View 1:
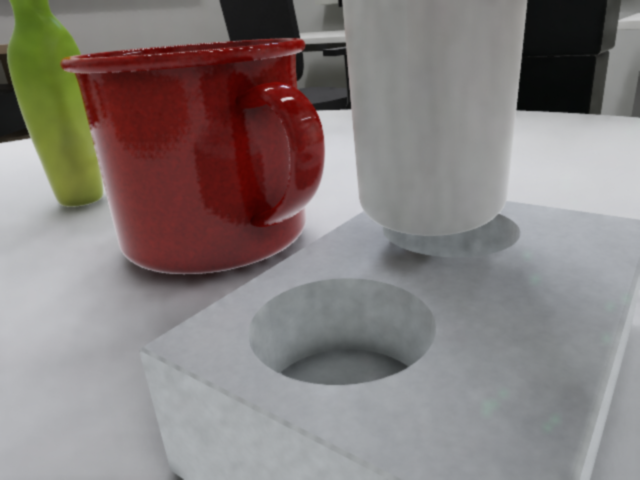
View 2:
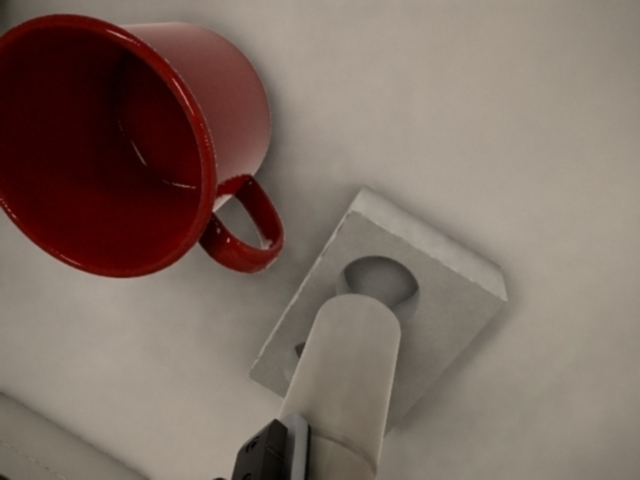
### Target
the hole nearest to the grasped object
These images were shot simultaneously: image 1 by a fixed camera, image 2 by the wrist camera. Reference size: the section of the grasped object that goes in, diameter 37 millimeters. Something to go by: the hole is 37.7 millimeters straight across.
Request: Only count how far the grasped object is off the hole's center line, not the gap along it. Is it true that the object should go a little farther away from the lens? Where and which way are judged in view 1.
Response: Yes
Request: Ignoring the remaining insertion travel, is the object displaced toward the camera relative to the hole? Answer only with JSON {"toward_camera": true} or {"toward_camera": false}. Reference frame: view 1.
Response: {"toward_camera": true}
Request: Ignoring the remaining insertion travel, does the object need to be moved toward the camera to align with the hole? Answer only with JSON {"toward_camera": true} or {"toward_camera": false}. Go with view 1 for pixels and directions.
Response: {"toward_camera": false}
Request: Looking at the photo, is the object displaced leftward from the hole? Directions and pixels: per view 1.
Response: Yes
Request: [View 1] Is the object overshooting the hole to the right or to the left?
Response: left
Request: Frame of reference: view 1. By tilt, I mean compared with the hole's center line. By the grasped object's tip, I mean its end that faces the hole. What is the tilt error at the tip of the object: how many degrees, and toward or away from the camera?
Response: 9° away from the camera
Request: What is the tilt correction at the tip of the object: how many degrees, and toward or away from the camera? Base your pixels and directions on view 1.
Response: 9° toward the camera
